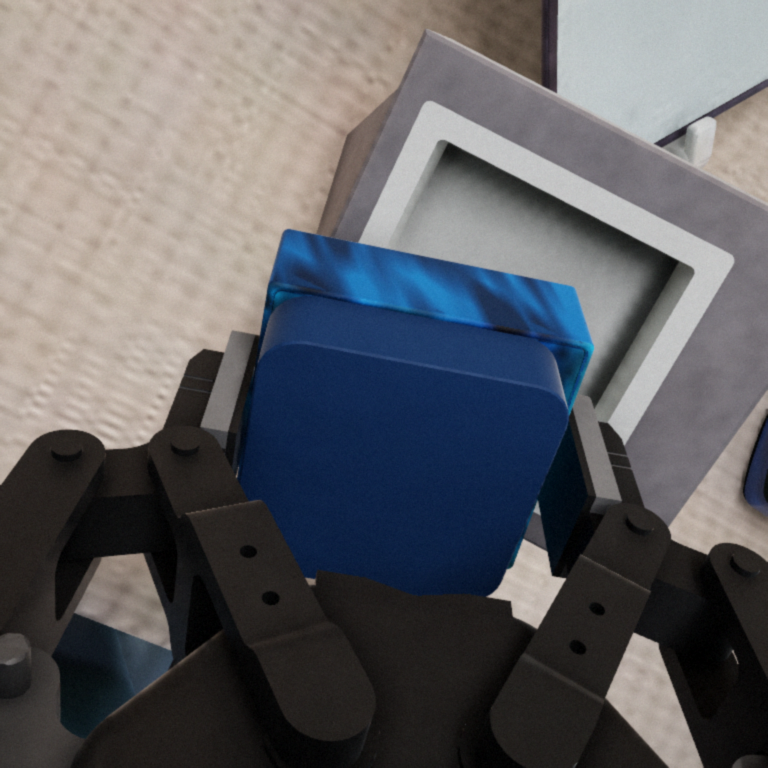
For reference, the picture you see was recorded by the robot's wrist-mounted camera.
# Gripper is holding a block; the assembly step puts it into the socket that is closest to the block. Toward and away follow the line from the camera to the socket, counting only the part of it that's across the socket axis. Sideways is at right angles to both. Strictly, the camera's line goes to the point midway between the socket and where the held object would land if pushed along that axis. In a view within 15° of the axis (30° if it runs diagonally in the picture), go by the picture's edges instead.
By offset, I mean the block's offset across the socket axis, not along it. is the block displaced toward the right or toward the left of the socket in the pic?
toward the left

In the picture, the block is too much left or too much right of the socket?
Too much left

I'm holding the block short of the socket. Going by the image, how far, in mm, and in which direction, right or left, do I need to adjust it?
16.7 mm, right

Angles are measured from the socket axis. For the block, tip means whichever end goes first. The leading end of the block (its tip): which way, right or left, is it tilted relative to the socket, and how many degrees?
Left, 15°

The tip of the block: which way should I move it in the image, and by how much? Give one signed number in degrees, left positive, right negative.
-15°

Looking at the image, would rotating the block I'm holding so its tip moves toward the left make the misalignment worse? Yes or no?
Yes

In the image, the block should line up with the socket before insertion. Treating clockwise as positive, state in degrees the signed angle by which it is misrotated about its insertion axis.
-12°

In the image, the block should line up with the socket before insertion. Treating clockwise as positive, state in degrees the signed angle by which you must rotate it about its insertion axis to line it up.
+12°

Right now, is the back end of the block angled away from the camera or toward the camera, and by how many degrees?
Away from the camera, 12 degrees

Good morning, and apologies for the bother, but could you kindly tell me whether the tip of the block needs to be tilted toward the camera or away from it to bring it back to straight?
Away

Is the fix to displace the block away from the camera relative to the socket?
No

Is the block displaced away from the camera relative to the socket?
Yes

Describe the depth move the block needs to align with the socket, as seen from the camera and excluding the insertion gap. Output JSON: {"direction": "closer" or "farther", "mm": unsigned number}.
{"direction": "closer", "mm": 16.1}
